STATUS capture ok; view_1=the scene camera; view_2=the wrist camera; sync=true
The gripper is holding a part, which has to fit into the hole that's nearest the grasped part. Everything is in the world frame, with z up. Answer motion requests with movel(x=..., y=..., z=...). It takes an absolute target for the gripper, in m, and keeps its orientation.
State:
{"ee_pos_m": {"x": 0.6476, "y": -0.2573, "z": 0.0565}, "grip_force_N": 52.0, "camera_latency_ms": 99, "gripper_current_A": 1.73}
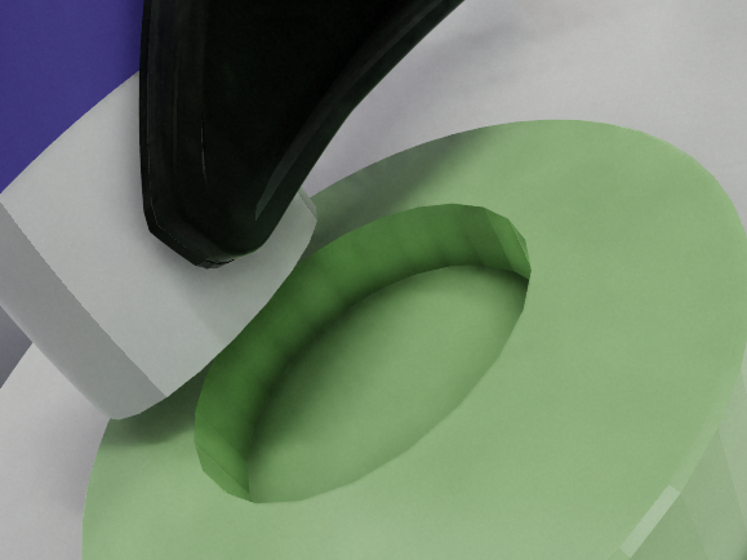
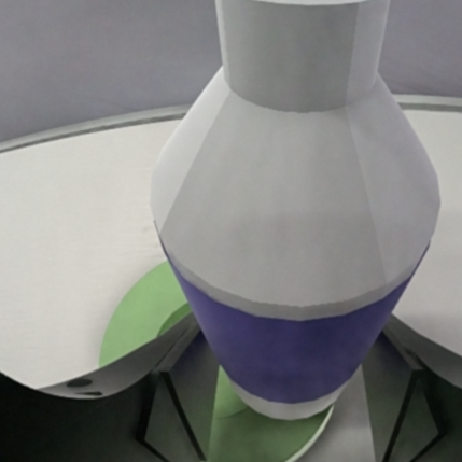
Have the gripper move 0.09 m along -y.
movel(x=0.6476, y=-0.3473, z=0.0565)

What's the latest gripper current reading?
1.73 A
